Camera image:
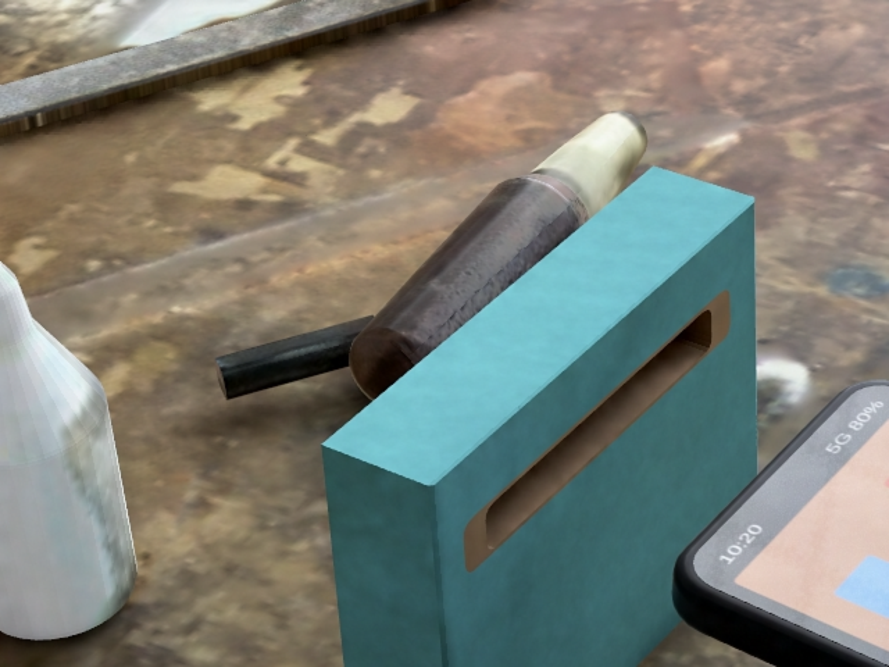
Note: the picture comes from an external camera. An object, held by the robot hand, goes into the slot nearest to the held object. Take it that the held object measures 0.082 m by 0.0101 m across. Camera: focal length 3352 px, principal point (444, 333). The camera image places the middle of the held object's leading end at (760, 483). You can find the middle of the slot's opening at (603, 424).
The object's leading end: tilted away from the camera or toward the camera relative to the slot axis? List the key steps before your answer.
If it were straight, the object would be seen about 65° from end-on
It's seen about 69° from end-on
Its rear end leans 69 - 65 = 4° away from the camera, so its leading end points toward the camera
=> Toward
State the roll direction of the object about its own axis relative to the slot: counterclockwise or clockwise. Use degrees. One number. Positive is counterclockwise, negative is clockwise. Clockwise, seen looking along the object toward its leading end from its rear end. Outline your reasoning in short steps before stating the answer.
Across its leading end, its midline runs from (758, 502) to (761, 464)
Matched to the slot, that would run from (758, 502) to (761, 465)
So it's rolled about 1° clockwise
=> -1
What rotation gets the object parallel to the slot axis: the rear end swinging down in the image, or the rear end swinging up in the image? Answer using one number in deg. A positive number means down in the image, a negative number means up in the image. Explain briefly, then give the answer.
Leading end at (760, 483)
20 mm back along its center line: (849, 521)
If it were straight, that would be at (848, 515)
The difference has a component of 5.3 px down in the image
At about 5.15 px/mm, that's 5.3 / 5.15 = 1.0 mm
Its rear end leans asin(1.0 / 20) = 3° that way, so its leading end points up in the image
=> -3
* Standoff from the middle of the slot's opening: 37.4 mm
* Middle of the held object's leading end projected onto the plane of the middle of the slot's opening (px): (601, 426)
